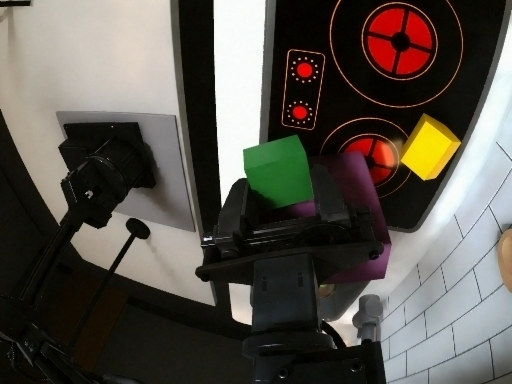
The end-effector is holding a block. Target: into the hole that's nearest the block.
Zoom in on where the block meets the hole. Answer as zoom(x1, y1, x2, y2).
zoom(230, 120, 370, 260)
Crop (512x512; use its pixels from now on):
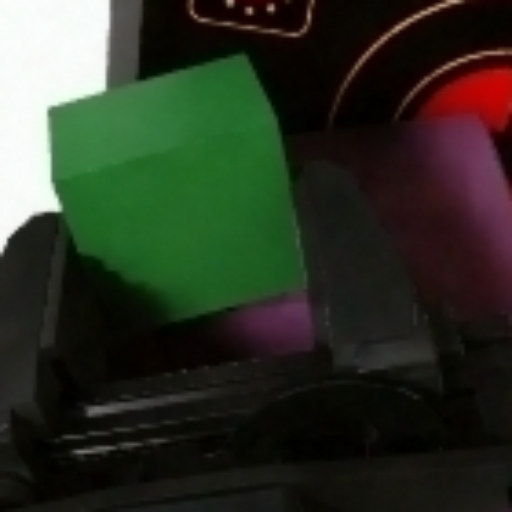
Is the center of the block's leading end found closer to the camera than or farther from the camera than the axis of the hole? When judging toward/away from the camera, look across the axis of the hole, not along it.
Farther
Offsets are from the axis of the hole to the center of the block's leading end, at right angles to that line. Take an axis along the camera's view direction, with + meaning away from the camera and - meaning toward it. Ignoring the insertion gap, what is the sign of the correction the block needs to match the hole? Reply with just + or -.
-
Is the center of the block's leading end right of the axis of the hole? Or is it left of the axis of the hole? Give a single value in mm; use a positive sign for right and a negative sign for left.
-6.2
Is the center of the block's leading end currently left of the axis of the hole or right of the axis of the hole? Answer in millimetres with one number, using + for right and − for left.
-6.2
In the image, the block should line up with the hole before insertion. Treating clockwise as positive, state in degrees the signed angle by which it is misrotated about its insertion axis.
-12°
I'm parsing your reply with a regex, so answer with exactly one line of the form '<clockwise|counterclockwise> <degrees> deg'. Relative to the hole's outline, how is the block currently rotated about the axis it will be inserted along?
counterclockwise 12 deg
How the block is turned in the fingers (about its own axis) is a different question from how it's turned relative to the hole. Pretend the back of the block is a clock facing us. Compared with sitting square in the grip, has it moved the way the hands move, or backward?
It has moved backward, 7°.
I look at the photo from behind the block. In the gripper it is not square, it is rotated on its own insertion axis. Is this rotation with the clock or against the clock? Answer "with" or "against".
against
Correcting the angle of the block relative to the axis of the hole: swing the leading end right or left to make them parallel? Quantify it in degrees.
Left, 1°
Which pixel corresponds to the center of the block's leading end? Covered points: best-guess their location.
(199, 269)
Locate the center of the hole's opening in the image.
(254, 364)
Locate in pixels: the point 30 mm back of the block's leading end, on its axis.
(163, 143)
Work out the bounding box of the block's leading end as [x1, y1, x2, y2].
[100, 207, 309, 338]
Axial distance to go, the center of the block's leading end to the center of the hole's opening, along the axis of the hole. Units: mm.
7.2 mm
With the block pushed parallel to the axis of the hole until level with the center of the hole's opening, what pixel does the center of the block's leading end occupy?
(206, 297)
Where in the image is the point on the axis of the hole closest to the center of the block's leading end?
(248, 335)
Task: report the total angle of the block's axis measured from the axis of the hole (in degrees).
1°
